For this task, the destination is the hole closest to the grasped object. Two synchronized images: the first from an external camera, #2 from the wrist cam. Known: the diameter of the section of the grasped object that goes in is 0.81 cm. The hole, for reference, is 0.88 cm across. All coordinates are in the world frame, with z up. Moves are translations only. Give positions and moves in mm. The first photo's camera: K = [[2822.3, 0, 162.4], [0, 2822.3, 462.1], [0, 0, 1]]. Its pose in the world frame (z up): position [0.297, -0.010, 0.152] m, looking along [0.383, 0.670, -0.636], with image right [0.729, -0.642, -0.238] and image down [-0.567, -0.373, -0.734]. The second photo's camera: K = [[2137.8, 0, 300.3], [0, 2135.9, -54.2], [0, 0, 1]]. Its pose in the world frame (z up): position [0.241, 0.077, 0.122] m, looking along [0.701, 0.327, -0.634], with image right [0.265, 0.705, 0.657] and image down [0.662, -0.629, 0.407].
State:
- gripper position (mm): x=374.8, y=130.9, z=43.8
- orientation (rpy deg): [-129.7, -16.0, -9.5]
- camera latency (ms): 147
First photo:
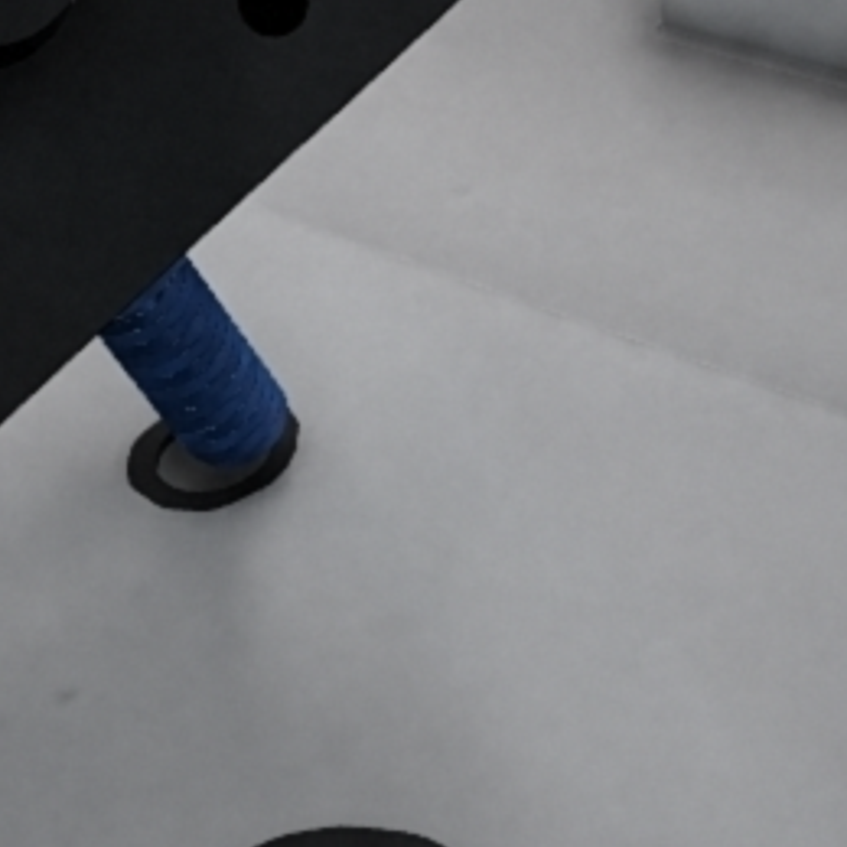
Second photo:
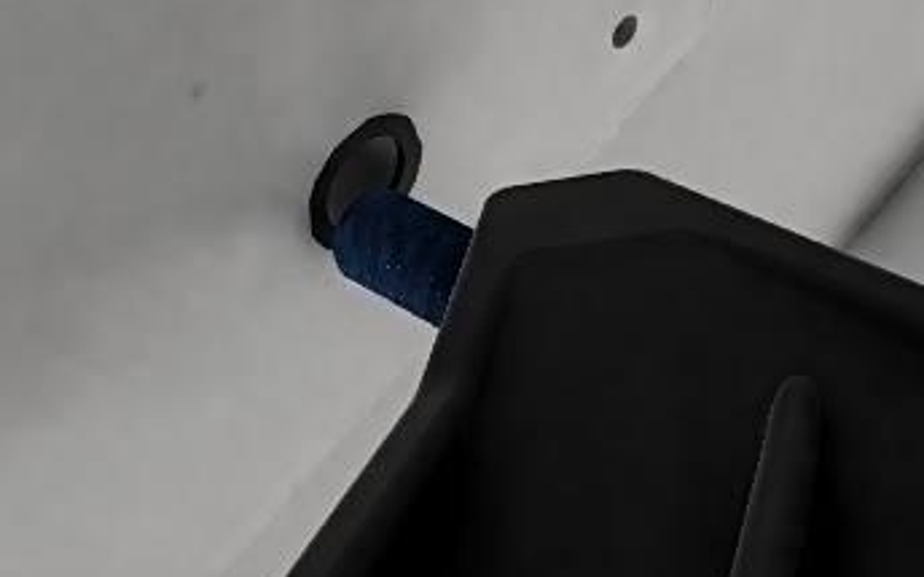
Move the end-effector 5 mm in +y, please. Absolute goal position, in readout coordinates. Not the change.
x=374.8, y=135.9, z=43.8
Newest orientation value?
[-129.7, -16.0, -9.5]
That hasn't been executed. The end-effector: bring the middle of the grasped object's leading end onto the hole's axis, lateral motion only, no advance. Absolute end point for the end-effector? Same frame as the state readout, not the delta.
x=374.1, y=133.9, z=43.8
